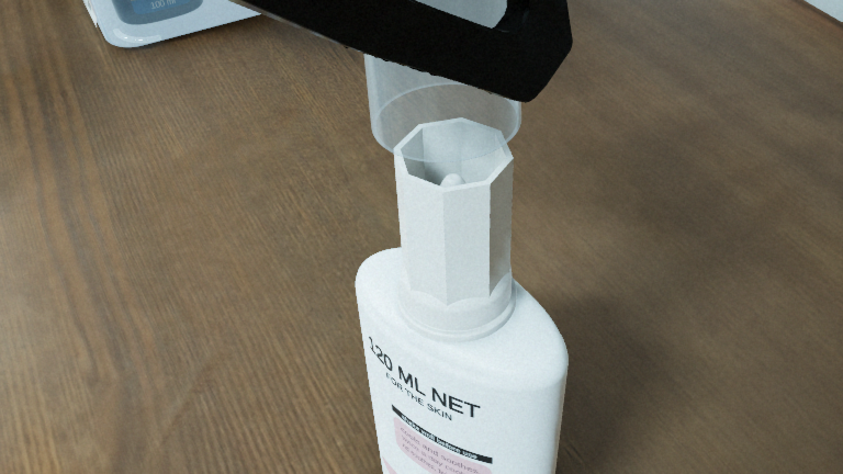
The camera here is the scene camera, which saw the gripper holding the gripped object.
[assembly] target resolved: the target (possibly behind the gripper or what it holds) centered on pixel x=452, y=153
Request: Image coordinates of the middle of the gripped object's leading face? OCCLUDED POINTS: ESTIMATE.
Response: (446, 120)
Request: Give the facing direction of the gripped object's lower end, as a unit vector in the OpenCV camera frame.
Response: [0.07, 0.77, 0.63]
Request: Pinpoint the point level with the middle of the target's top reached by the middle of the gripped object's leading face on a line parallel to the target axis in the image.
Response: (447, 150)
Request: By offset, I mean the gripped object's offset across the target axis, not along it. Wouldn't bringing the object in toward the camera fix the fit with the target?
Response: Yes
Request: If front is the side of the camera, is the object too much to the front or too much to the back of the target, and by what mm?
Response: Too much to the back, 1.0 mm.
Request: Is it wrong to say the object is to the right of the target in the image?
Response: Yes
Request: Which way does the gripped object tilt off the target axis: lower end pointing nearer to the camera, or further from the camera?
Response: Nearer
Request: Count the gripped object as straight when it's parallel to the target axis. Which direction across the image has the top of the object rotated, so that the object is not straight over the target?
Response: Left
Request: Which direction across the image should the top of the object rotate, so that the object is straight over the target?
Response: Right
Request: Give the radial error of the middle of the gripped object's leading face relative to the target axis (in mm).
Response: 1.6
